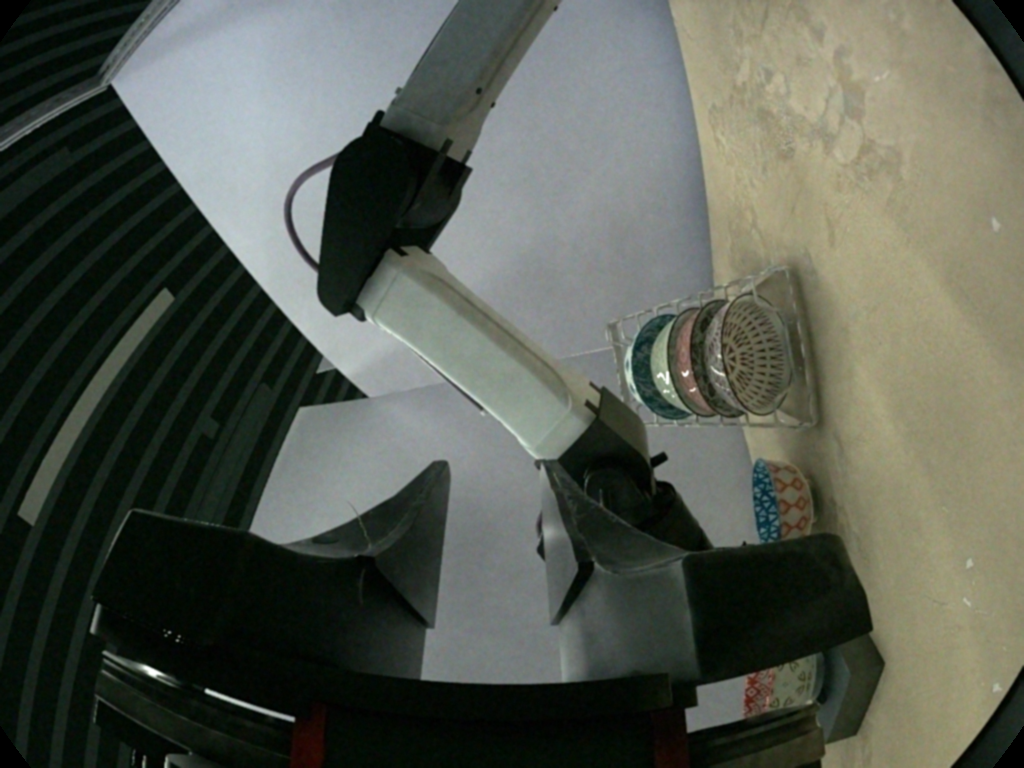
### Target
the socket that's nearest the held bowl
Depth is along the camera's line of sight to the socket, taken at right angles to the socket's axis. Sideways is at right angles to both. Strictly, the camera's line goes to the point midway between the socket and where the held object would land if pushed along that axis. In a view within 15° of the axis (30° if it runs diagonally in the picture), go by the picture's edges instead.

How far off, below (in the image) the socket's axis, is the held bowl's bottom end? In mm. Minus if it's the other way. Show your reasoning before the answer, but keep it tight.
Leading end at (816, 674), socket at (819, 675)
Gap along the axis ≈ 4.7 mm
Pushed straight in, it lands at (820, 673)
Its miss has a component of 0.9 px up in the image
Scale that way ≈ 1.0 px/mm
Offset = 0.9 / 1.0 = 0.9 mm
Answer: -0.9
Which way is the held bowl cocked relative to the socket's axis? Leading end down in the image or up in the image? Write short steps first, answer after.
Leading end at (816, 674)
50 mm back along its center line: (766, 676)
If it were straight, that would be at (765, 686)
The difference has a component of 9.9 px up in the image
At about 1.02 px/mm, that's 9.9 / 1.02 = 9.7 mm
Its rear end leans asin(9.7 / 50) = 11° that way, so its leading end points down in the image
Answer: down
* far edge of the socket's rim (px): (810, 677)
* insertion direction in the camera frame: [0.94, -0.18, -0.30]
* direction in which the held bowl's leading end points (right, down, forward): [0.91, -0.01, -0.41]
